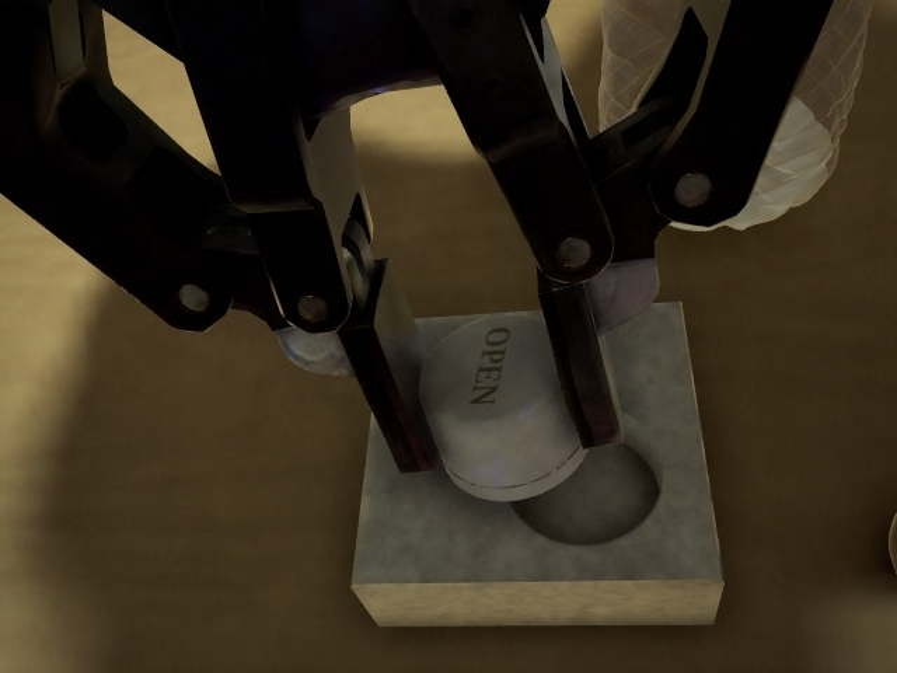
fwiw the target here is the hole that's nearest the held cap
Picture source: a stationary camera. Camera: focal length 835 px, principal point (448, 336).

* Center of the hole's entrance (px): (581, 470)
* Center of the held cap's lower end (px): (516, 438)
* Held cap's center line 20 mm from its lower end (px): (491, 369)
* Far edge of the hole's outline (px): (570, 402)
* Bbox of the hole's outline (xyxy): [502, 402, 663, 544]
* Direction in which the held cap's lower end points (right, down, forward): [0.28, 0.72, 0.63]
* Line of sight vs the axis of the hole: 27.4 deg
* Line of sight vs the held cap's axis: 42.7 deg
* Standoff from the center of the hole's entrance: 4.0 mm
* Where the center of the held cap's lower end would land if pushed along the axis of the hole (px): (518, 448)
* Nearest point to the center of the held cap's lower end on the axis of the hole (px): (580, 460)
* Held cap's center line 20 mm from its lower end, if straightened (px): (506, 384)
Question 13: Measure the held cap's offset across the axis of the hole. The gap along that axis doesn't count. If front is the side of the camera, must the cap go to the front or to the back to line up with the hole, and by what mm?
To the front, 6.7 mm.
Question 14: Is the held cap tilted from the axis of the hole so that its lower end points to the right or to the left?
Right
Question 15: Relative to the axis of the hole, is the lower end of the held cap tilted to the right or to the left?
Right
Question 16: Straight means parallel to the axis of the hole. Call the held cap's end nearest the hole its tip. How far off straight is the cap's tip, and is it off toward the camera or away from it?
11.9°, toward the camera
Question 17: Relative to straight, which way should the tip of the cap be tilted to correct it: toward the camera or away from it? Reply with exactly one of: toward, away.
away
